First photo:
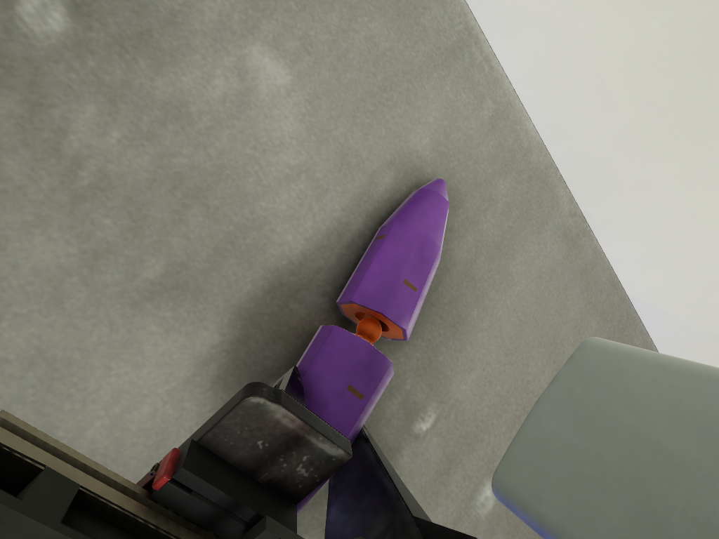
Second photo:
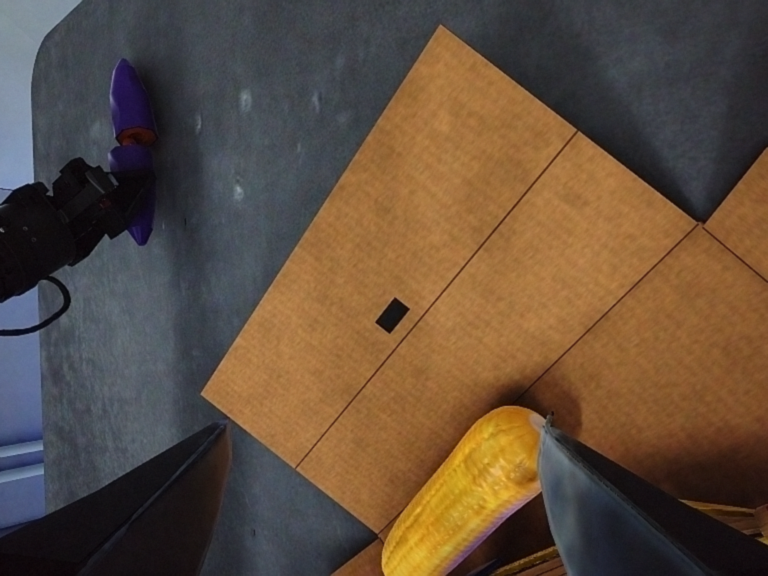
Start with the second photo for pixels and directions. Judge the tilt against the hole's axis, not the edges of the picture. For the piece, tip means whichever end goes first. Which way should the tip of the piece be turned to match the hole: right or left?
Left
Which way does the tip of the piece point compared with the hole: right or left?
Right
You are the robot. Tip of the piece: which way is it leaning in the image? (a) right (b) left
a
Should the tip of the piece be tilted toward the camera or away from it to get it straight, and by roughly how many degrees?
Away from the camera, 5°
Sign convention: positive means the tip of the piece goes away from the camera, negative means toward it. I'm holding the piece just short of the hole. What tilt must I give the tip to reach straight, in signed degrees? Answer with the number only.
5
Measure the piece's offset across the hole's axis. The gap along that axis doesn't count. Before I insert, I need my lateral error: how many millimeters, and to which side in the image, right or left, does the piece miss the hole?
7 mm, left
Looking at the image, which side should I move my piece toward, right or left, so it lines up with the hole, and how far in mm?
Right, 7 mm
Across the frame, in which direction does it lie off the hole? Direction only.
left
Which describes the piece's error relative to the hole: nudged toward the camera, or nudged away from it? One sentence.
It's nudged toward the camera.
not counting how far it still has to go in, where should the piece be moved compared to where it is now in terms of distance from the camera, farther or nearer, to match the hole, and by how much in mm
farther, 1 mm
